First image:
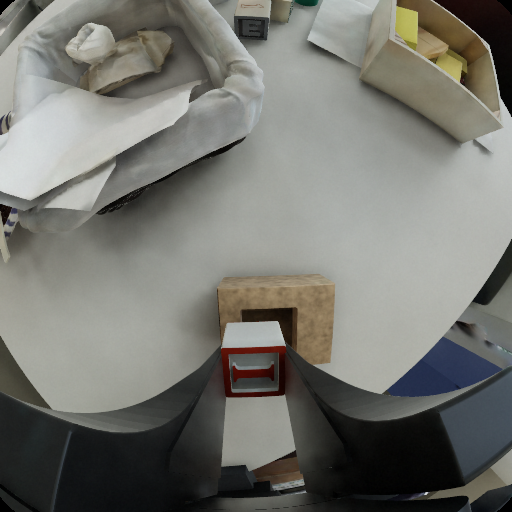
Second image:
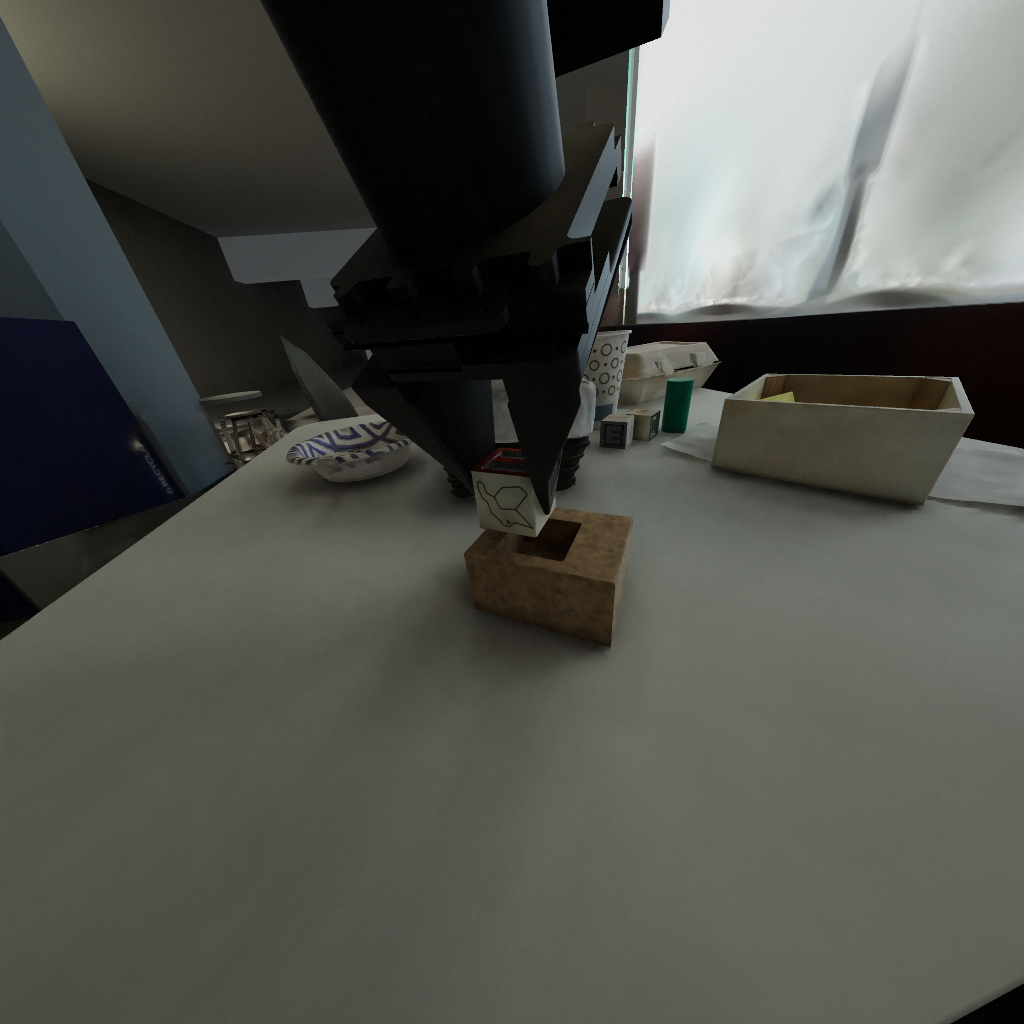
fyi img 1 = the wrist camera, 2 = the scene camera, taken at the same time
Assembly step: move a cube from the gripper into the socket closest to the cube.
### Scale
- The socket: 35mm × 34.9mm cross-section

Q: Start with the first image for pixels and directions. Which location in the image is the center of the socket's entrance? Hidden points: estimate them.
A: (269, 334)
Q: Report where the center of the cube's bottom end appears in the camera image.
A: (253, 344)
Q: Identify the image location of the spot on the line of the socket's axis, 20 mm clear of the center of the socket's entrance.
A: (272, 349)
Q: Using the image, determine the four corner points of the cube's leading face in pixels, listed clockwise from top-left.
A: (226, 322), (278, 320), (278, 364), (229, 366)
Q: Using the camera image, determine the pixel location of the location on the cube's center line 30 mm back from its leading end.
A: (254, 373)
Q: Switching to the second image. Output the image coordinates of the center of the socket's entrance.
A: (540, 535)
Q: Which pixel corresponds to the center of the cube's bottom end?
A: (518, 517)
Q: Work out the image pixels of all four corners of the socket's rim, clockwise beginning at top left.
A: (521, 514), (582, 523), (563, 561), (494, 548)
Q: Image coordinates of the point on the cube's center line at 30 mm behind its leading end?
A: (513, 461)
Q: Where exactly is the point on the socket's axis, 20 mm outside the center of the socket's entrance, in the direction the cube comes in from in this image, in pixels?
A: (538, 500)
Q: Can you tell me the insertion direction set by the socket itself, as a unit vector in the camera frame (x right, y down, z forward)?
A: [0.09, 0.87, 0.48]
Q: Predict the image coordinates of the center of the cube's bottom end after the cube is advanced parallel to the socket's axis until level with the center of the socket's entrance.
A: (520, 533)
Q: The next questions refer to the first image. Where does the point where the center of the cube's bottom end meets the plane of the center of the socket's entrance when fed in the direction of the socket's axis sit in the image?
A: (253, 337)
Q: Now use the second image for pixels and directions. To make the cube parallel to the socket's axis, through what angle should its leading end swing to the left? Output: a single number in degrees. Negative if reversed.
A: 0
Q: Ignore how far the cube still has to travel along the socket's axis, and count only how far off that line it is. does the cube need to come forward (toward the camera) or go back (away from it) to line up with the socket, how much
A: forward, 2.7 mm
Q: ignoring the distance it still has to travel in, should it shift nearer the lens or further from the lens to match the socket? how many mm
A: nearer the lens, 2.7 mm
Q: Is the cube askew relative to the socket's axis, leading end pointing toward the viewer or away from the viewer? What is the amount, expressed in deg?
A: away, 2°
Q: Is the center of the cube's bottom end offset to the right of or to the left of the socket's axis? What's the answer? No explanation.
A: left
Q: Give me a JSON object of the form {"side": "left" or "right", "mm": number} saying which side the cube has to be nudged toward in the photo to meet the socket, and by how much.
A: {"side": "right", "mm": 10.0}
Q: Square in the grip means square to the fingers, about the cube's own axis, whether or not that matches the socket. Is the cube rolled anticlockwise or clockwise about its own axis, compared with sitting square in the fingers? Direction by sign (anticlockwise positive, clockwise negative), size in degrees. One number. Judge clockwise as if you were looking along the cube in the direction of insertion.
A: -1
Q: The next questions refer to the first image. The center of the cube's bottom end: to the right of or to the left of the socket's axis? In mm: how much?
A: left, 10.3 mm
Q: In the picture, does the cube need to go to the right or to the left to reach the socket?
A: It needs to go to the right.
